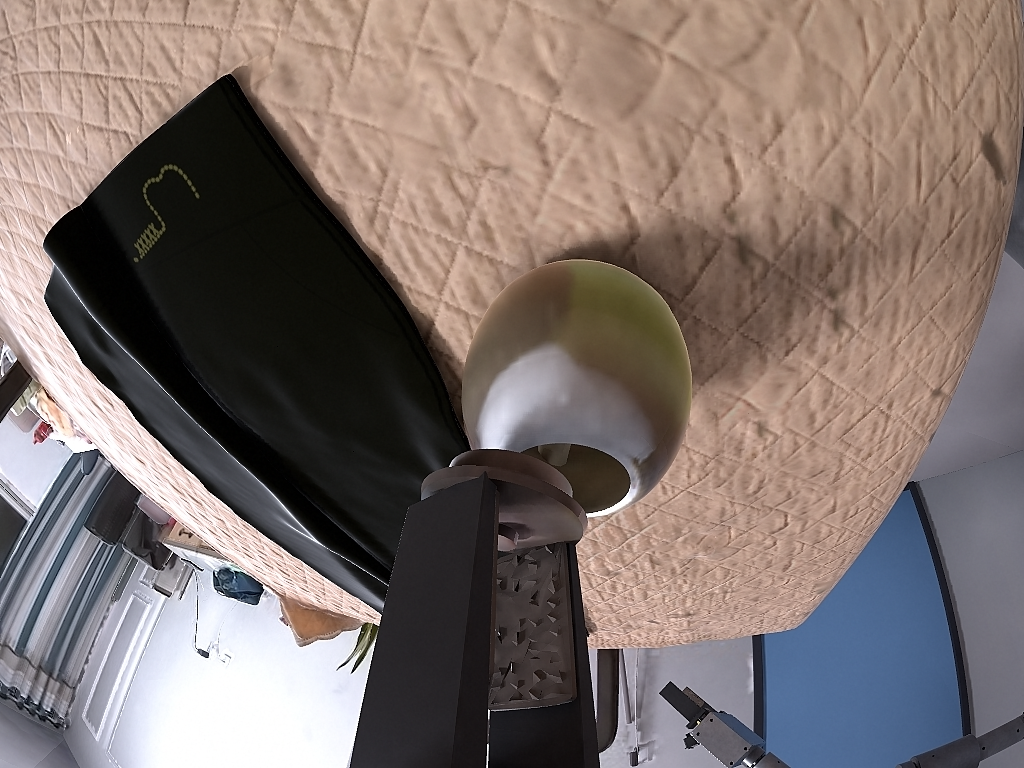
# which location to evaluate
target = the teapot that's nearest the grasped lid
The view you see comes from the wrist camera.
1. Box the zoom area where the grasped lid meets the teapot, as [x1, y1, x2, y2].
[250, 240, 620, 610]
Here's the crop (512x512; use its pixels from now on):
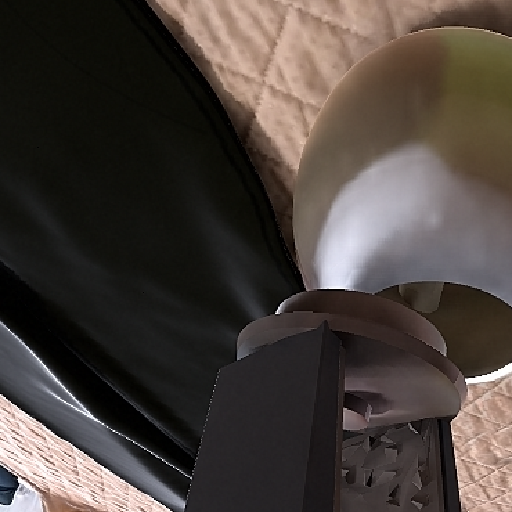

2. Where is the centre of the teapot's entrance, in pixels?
[439, 335]

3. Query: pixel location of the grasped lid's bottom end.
[359, 340]

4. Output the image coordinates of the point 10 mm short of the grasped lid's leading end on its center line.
[348, 383]

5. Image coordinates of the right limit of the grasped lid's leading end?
[445, 356]

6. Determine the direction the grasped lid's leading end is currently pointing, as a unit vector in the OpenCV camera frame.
[0.21, -0.71, 0.67]

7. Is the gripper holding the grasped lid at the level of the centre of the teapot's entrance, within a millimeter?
no

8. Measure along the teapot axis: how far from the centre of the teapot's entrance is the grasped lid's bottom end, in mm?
12 mm

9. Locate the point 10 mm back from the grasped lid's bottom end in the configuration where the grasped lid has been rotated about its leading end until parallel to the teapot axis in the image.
[350, 382]

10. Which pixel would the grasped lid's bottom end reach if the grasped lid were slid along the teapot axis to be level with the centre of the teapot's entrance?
[368, 295]

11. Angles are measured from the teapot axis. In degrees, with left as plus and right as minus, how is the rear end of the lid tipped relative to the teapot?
+2°

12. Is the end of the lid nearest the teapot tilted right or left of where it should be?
right

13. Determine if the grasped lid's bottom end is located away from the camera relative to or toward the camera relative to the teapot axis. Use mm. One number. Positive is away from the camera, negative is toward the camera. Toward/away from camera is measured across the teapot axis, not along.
-11

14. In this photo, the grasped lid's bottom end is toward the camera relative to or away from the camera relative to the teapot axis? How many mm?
11 mm toward

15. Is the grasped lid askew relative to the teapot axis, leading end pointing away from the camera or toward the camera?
toward
